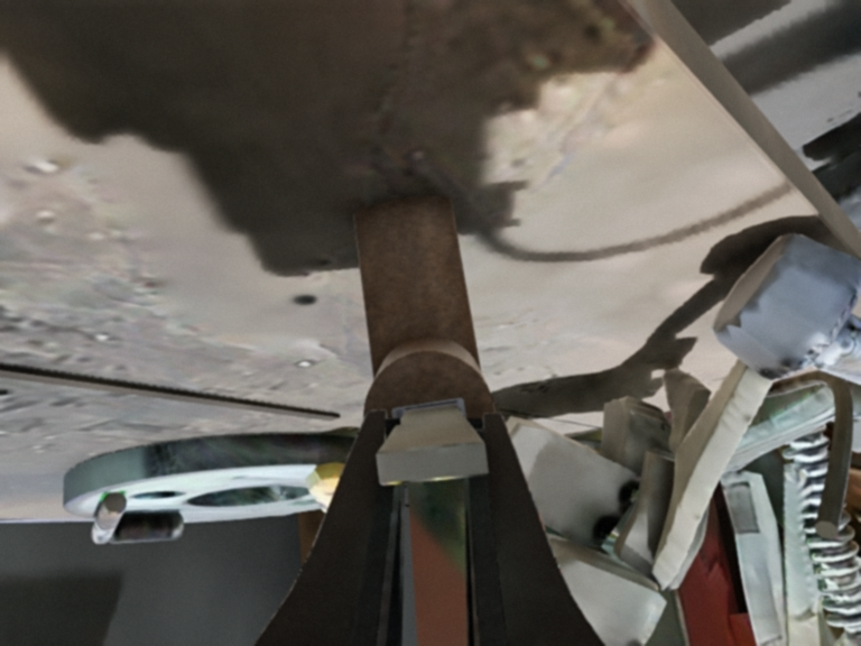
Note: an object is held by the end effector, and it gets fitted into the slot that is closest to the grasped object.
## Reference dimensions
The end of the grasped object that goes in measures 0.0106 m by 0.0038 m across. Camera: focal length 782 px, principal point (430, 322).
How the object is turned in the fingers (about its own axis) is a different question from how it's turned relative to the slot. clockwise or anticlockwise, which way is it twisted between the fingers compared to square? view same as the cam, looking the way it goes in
anticlockwise
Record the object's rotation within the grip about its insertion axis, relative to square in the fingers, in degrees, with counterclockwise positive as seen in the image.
+7°
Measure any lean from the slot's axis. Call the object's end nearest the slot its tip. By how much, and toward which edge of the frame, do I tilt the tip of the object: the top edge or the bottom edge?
6° toward the top edge
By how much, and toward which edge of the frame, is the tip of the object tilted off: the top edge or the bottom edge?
6° toward the bottom edge
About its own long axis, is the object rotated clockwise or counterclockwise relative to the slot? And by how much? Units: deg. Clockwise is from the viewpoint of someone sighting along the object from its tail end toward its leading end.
Clockwise, 1°
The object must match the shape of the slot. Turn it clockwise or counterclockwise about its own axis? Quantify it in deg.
Counterclockwise, 1°
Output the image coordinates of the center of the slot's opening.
(429, 417)
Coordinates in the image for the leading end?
(431, 419)
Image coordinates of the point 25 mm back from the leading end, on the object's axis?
(431, 435)
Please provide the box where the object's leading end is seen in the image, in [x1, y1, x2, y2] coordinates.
[403, 404, 460, 433]
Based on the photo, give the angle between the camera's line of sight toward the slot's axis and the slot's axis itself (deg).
11°
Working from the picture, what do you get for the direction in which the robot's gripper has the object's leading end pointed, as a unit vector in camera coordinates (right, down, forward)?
[0.00, 0.03, 1.00]
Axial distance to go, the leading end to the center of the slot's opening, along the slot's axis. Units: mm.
Can't tell exactly when looking along the axis: about 0 to 5 mm. A side view would settle it.
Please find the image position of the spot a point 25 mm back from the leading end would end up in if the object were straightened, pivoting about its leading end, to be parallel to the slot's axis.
(432, 453)
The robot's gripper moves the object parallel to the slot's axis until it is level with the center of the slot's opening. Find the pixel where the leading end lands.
(431, 415)
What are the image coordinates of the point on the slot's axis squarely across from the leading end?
(429, 420)
